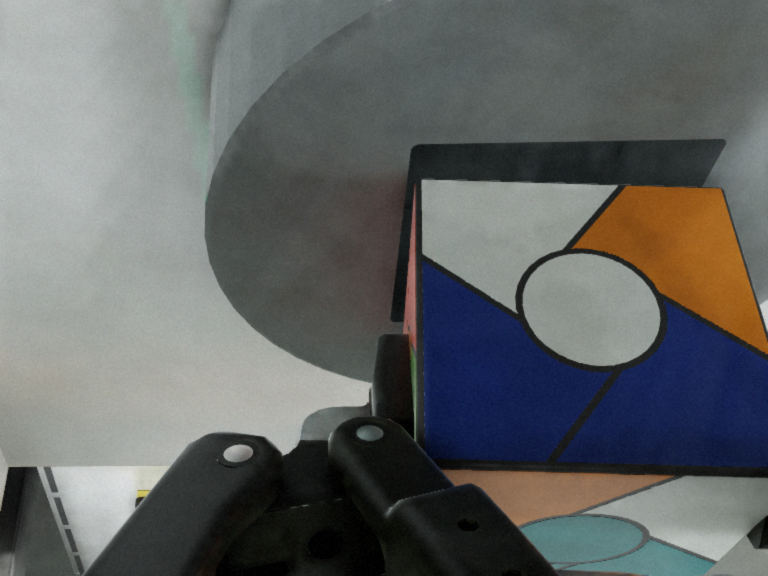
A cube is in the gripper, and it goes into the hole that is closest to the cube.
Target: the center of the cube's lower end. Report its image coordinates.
(543, 274)
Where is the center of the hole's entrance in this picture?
(538, 241)
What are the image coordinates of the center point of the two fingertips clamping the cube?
(546, 372)
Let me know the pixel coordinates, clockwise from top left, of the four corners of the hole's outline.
(411, 144), (728, 138), (631, 313), (389, 322)
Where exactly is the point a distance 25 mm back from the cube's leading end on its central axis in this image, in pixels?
(555, 377)
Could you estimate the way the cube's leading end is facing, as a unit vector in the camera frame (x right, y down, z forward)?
[0.02, -0.80, 0.59]
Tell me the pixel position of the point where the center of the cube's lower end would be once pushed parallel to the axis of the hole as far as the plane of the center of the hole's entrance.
(538, 256)
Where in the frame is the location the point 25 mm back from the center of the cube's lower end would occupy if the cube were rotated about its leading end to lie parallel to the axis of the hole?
(567, 378)
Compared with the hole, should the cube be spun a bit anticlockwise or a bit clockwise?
clockwise
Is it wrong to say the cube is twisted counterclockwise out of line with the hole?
No
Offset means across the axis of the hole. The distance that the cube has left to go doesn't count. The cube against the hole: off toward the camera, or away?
away
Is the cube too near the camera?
No
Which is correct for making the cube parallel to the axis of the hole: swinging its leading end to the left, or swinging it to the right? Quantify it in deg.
left, 5°
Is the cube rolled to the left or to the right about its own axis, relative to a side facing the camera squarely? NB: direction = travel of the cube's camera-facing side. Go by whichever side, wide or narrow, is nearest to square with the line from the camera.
right
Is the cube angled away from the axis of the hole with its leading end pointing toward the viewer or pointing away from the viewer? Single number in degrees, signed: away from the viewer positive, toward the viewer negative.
3
